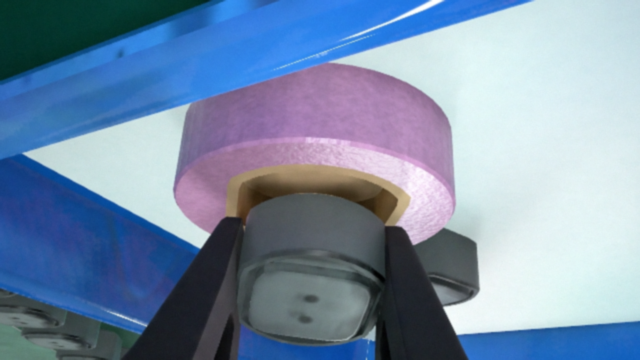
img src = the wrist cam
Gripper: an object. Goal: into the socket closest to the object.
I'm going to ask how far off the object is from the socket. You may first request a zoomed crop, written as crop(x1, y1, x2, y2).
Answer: crop(160, 20, 500, 360)
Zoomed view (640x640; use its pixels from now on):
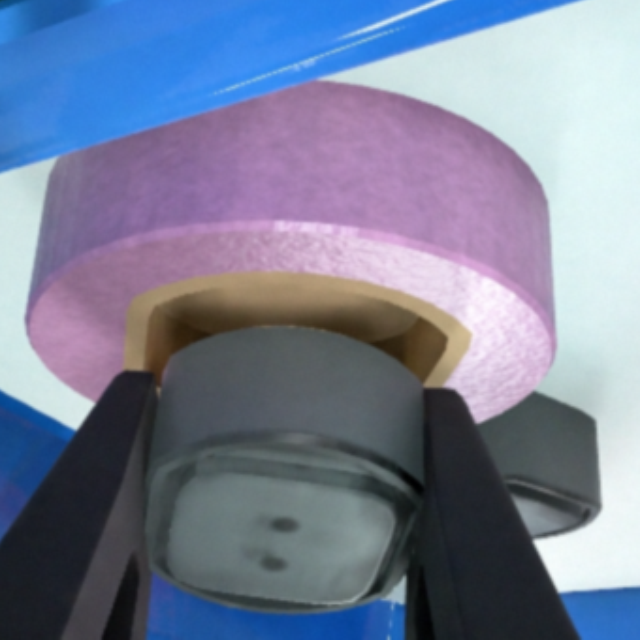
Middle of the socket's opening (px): (289, 360)
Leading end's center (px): (287, 418)
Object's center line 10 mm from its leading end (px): (281, 507)
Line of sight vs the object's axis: 52°
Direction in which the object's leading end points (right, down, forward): [0.05, -0.72, 0.69]
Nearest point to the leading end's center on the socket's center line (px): (287, 407)
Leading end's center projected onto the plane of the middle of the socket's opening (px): (290, 371)
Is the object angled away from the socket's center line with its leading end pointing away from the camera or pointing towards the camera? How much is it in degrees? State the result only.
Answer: Away, 17°
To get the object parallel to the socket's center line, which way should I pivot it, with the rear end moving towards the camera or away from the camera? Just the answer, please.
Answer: Away
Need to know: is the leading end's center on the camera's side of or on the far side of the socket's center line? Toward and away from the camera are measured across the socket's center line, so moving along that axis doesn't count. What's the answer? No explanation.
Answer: Far side
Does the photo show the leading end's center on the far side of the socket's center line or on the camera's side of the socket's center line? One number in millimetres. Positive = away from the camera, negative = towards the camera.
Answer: 2.7
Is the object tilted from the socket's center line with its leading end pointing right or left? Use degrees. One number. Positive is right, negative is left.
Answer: 1
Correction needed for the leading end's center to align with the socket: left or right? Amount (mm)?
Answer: Left, 0.1 mm
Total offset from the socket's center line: 2.7 mm
